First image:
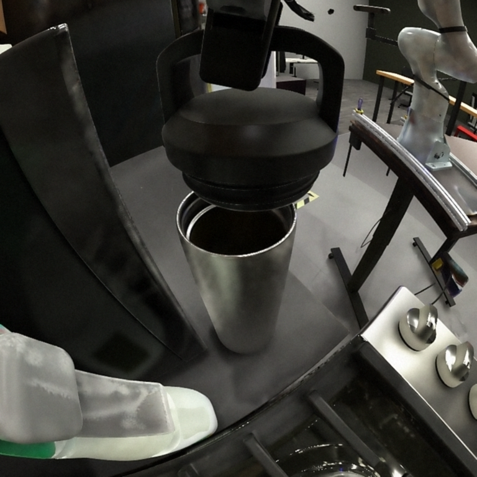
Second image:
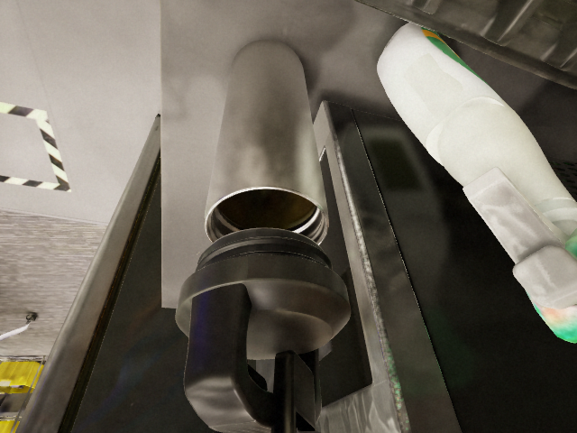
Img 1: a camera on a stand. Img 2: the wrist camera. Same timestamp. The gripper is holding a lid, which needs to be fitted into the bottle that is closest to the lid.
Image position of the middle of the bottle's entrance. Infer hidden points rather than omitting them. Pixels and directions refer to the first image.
x=235, y=208
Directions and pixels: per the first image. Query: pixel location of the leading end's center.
x=250, y=171
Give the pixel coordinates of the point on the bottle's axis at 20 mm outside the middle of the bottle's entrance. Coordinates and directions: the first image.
x=233, y=181
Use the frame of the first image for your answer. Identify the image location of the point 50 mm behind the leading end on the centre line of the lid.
x=248, y=70
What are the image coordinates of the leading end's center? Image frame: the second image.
x=265, y=265
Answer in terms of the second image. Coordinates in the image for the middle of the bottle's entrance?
x=267, y=231
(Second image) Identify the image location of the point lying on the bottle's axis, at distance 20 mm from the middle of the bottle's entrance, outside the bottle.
x=266, y=259
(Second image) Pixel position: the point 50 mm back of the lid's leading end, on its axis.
x=264, y=374
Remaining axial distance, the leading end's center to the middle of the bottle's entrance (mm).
30.3 mm
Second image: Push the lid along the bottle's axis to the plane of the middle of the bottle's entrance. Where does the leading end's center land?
x=265, y=218
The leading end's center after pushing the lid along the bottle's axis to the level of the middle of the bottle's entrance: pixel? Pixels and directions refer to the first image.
x=251, y=216
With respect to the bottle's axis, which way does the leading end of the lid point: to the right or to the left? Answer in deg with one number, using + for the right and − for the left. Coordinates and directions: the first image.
-0.7
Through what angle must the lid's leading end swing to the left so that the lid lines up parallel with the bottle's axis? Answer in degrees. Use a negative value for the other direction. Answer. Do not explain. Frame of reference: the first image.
-0.7
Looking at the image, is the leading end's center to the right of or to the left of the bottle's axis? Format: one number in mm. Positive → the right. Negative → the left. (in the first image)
9.1
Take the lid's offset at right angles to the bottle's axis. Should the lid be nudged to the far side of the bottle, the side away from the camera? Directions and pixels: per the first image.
Yes
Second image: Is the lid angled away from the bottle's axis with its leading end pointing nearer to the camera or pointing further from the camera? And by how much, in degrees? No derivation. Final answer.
further, 1.2 deg
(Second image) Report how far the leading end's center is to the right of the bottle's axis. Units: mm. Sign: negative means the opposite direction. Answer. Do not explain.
-0.9
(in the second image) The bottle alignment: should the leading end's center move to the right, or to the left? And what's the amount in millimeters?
right, 0.9 mm
